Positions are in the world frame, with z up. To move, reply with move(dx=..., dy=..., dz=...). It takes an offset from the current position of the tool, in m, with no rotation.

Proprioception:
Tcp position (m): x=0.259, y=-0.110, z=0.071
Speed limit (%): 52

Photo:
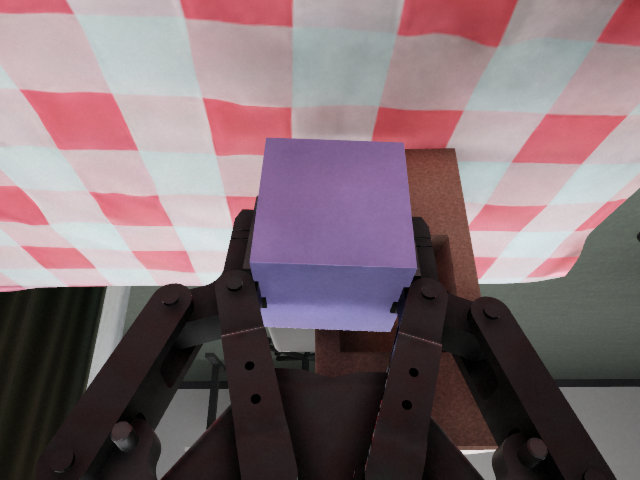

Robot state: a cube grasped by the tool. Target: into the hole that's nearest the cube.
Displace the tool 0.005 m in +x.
move(dx=0.005, dy=0.000, dz=0.000)
